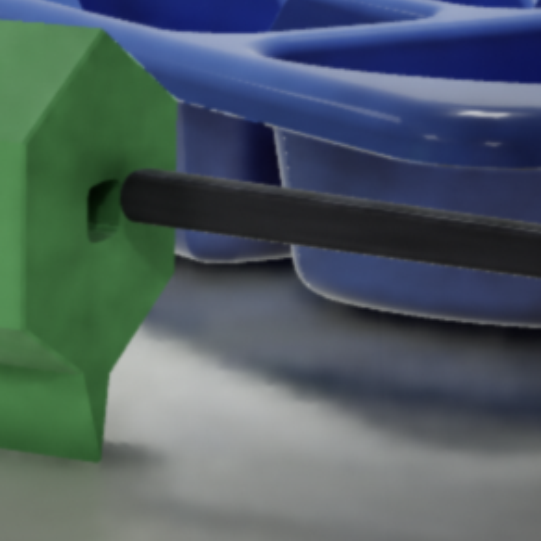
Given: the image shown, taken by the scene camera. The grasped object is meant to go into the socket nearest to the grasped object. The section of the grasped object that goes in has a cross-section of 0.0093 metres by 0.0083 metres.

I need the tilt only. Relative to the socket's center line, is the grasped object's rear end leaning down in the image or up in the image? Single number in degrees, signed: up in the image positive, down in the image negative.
-2
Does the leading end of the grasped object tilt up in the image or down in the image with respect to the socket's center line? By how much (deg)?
up, 2°
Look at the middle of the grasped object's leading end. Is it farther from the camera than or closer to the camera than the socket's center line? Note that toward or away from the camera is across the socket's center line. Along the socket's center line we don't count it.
farther
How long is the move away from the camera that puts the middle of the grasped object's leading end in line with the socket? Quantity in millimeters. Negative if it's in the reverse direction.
-3.8
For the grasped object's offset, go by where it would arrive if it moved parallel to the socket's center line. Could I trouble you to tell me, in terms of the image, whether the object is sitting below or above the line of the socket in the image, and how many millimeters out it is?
Above, 3.2 mm
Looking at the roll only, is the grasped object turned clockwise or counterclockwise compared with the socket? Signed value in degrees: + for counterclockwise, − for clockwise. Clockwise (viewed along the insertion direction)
-6
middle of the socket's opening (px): (103,210)
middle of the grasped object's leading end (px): (130,193)
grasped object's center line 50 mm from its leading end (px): (431,238)
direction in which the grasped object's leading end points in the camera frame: [-0.87, -0.15, 0.47]
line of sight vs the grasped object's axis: 63°
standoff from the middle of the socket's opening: 2.2 mm
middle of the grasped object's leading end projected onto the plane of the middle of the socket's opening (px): (117,191)
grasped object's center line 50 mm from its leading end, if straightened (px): (430,226)
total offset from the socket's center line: 4.9 mm
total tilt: 2°
